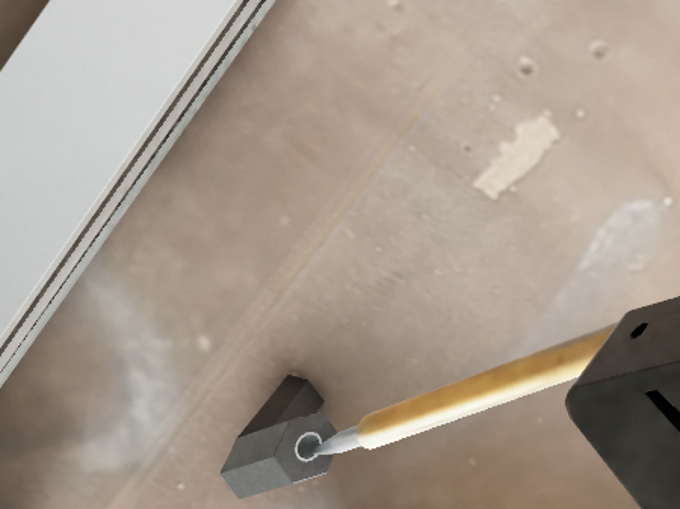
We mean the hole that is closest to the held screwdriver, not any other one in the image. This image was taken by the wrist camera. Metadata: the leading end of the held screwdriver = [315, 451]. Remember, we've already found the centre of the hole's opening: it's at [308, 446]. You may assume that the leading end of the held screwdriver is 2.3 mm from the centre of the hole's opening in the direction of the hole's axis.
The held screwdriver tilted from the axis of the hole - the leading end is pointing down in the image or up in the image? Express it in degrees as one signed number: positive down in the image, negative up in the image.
2
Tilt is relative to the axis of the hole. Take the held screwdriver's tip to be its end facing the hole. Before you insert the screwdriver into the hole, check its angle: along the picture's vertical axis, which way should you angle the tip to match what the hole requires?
Up
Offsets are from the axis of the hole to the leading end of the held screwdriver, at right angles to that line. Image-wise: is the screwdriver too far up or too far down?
Too far down
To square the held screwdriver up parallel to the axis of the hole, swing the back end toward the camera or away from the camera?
toward
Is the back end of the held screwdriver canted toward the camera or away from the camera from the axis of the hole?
away
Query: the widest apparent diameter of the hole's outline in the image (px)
26 px
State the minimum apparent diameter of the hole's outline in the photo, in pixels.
21 px
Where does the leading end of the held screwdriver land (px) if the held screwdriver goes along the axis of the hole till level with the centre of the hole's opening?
[311, 452]
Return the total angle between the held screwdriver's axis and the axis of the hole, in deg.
4°
